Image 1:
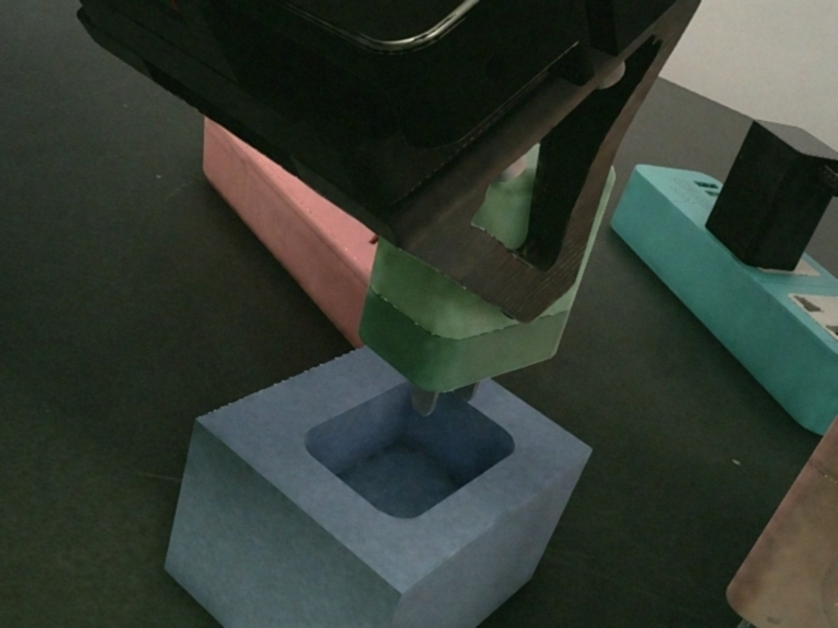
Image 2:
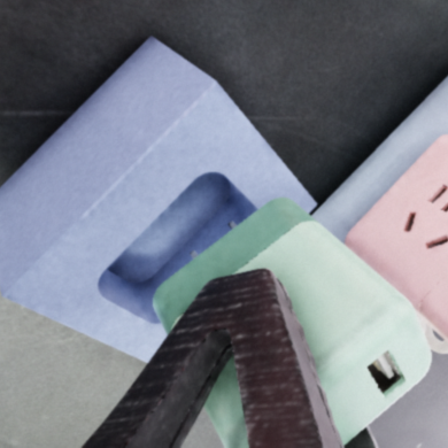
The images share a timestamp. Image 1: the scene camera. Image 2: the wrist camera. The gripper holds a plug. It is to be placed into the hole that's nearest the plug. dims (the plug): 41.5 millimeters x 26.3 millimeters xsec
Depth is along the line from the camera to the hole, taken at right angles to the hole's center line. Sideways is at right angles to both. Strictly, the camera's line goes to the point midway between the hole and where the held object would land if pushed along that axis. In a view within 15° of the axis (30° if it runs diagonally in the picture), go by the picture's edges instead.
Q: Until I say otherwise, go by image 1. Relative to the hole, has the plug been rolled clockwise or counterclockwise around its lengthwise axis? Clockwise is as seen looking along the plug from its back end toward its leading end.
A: clockwise
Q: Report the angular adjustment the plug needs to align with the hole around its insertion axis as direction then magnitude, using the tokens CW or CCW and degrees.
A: CCW 9.9
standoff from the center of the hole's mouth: 6.0 mm
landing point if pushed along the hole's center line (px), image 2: (204, 229)
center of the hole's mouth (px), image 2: (185, 252)
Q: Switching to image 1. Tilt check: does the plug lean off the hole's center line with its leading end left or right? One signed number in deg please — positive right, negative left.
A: 3.5
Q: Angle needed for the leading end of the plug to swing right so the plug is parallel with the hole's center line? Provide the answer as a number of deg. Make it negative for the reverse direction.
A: -3.5
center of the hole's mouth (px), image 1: (414, 441)
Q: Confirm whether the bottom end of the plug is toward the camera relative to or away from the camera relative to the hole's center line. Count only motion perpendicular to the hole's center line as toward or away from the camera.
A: away
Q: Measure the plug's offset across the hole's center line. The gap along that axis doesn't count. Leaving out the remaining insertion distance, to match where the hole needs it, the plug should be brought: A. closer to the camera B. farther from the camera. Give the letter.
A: A
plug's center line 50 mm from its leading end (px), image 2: (314, 367)
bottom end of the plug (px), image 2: (213, 240)
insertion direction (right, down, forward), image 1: [-0.27, 0.82, 0.50]
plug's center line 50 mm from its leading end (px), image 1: (500, 198)
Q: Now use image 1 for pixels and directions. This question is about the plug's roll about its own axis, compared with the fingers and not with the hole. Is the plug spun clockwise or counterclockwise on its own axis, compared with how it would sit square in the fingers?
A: clockwise
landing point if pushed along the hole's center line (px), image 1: (433, 425)
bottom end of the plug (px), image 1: (441, 404)
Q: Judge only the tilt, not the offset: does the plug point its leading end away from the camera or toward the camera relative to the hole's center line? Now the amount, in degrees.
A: toward, 1.3°
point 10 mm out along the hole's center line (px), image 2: (200, 272)
